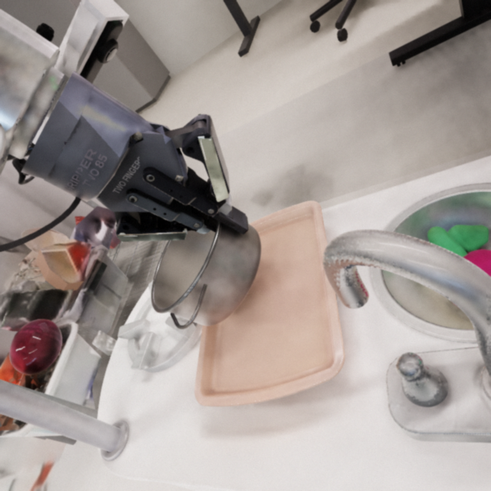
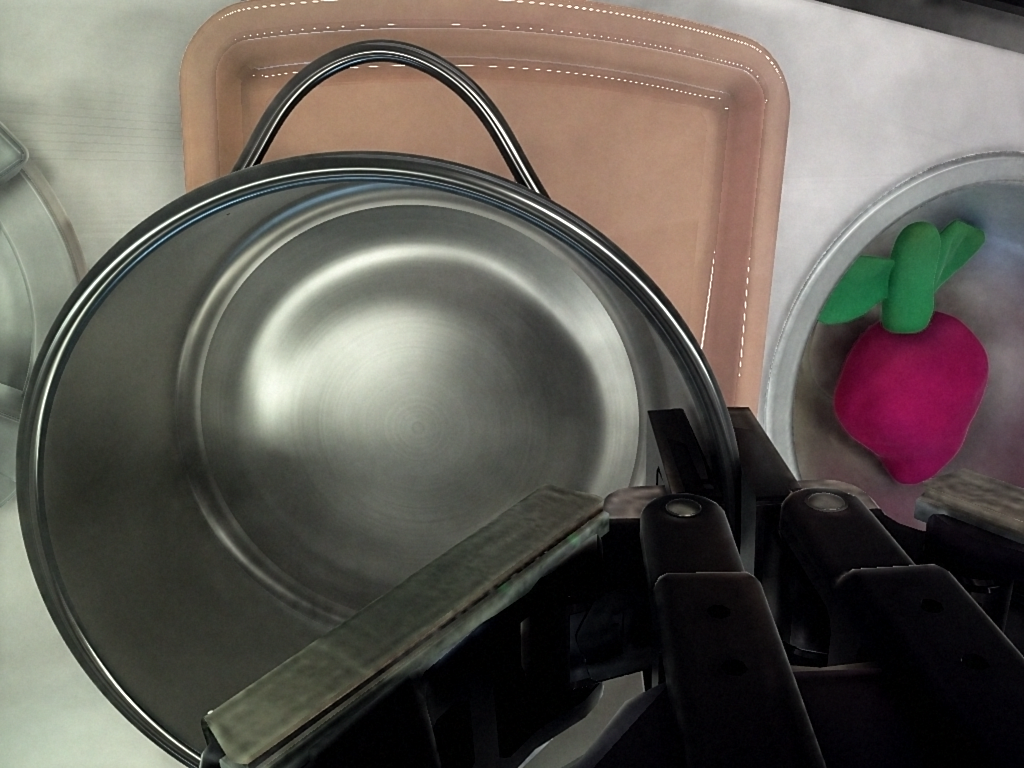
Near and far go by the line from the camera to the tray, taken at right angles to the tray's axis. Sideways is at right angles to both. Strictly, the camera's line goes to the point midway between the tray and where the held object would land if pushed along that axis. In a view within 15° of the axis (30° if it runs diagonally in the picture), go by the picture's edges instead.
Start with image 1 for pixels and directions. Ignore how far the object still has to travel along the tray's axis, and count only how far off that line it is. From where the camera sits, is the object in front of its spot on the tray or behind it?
behind
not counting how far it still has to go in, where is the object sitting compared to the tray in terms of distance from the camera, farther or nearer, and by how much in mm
farther, 27 mm
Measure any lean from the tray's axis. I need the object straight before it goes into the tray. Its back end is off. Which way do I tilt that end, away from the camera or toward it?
Toward the camera.
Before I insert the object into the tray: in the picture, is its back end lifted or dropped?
Dropped
